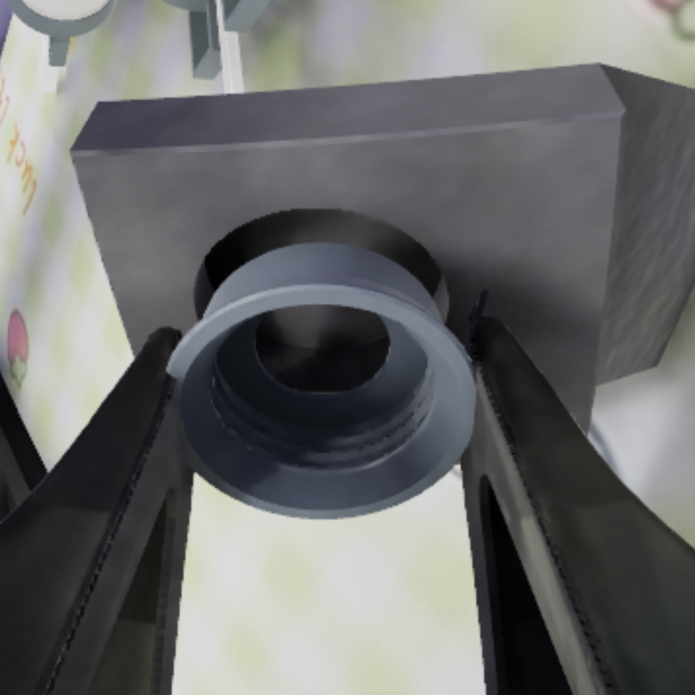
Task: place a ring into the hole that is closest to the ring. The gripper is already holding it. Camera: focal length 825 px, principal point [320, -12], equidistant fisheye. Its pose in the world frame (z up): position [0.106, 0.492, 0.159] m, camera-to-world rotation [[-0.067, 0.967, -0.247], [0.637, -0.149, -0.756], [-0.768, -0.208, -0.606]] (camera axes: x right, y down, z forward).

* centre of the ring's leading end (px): [322, 342]
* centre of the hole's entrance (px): [320, 309]
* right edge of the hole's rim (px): [447, 314]
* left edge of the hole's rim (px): [193, 299]
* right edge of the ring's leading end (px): [442, 345]
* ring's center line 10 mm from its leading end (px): [321, 389]
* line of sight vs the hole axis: 43°
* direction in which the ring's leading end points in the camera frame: [0.02, -0.19, 0.98]
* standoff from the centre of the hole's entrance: 6 mm
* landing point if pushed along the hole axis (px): [324, 309]
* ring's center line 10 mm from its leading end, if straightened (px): [318, 399]
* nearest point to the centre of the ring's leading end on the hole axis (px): [318, 341]

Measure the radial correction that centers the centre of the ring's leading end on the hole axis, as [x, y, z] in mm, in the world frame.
[0.0, -0.3, 0.4]

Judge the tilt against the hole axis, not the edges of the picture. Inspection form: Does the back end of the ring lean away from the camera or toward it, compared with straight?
The back end leans 10° toward the camera.

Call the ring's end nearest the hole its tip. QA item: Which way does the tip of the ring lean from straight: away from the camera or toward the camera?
The tip leans 10° away from the camera.

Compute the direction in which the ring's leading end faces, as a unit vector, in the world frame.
[-0.43, -0.70, -0.57]
